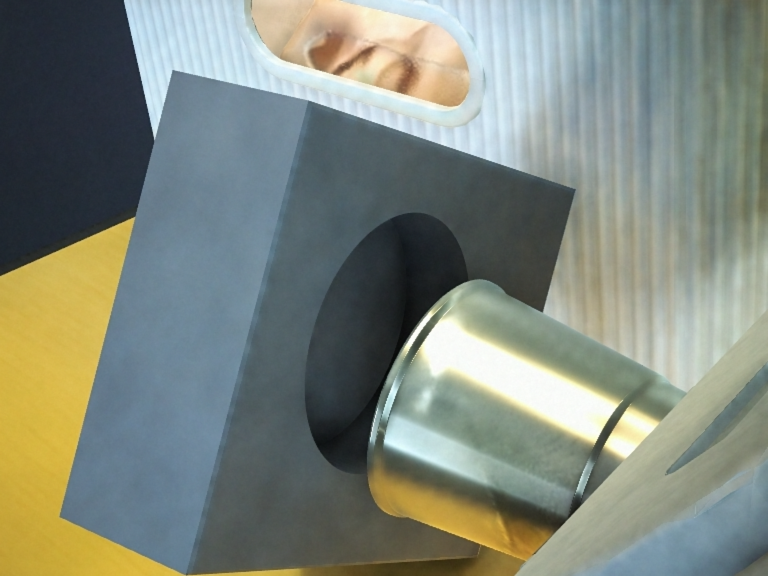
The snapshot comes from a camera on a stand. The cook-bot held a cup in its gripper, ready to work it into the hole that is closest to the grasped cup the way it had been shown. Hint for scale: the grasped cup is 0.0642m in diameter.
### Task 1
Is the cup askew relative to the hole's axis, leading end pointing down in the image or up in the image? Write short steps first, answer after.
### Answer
Leading end at (439, 397)
30 mm back along its center line: (541, 442)
If it were straight, that would be at (539, 431)
The difference has a component of 10.4 px down in the image
At about 4.09 px/mm, that's 10.4 / 4.09 = 2.5 mm
Its back end leans asin(2.5 / 30) = 5° that way, so its leading end points up in the image
Answer: up
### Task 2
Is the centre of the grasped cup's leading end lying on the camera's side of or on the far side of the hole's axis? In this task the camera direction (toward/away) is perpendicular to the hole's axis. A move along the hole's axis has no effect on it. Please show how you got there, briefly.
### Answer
Leading end at (439, 397), hole at (391, 344)
Gap along the axis ≈ 11.1 mm
Pushed straight in, it lands at (405, 385)
Its miss has a component of 25.3 px away from the camera
Scale that way ≈ 2.14 px/mm
Offset = 25.3 / 2.14 = 11.8 mm
Answer: far side
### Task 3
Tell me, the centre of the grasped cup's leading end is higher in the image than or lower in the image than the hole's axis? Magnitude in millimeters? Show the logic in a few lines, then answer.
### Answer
Leading end at (439, 397), hole at (391, 344)
Gap along the axis ≈ 11.1 mm
Pushed straight in, it lands at (405, 385)
Its miss has a component of 34.8 px down in the image
Scale that way ≈ 3.92 px/mm
Offset = 34.8 / 3.92 = 8.9 mm
Answer: lower, 8.9 mm
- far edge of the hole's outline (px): (457, 367)
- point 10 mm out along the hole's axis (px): (423, 354)
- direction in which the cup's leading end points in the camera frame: [-0.81, -0.34, 0.48]
